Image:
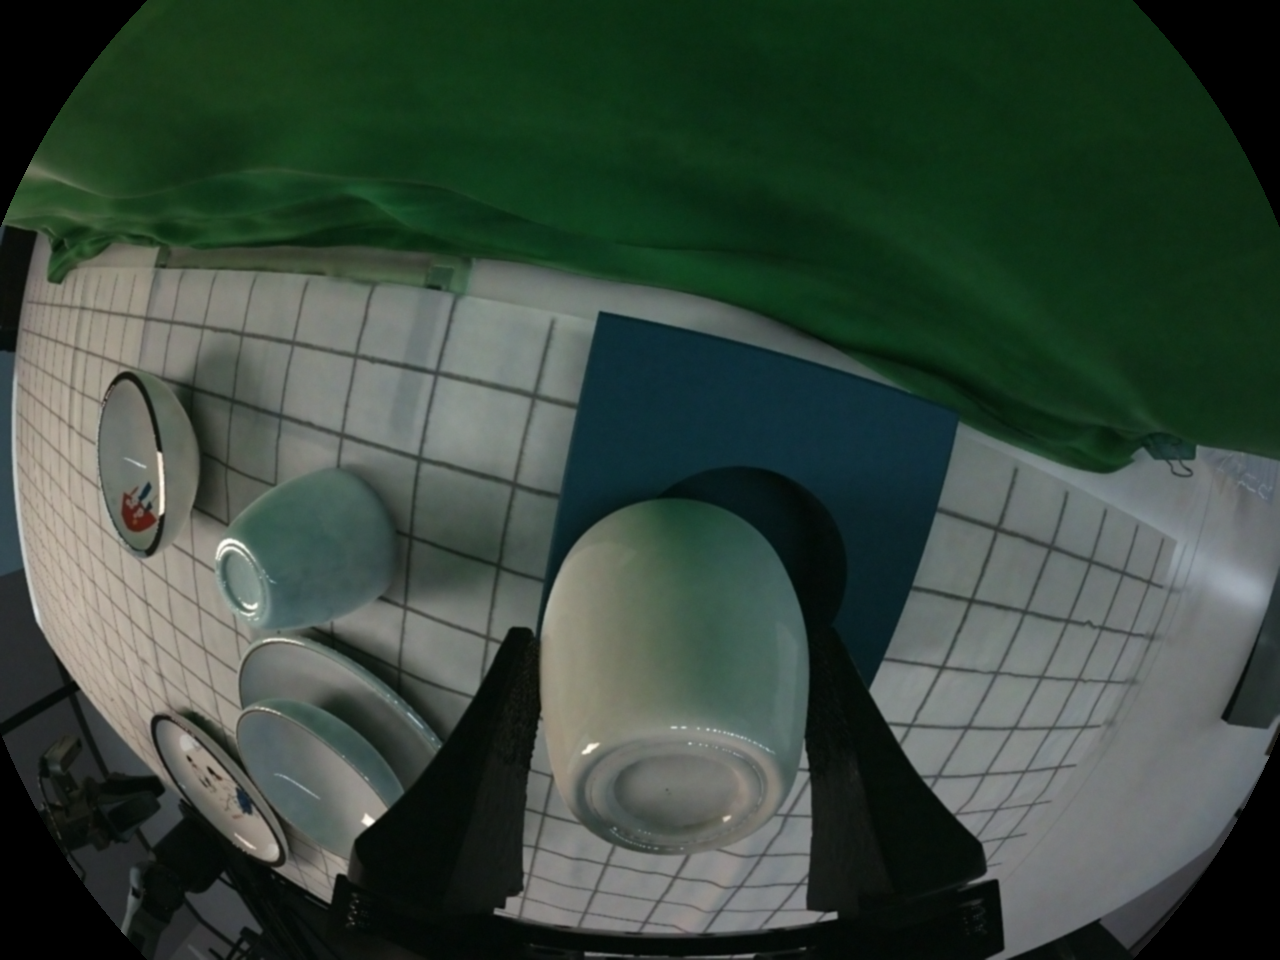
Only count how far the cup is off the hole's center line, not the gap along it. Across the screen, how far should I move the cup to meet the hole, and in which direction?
21 mm to the right
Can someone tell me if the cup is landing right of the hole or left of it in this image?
It's landing left of it.
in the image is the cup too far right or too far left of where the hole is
too far left
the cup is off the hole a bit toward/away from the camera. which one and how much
away, 3 mm
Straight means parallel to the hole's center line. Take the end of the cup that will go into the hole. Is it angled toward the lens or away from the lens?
Toward the lens
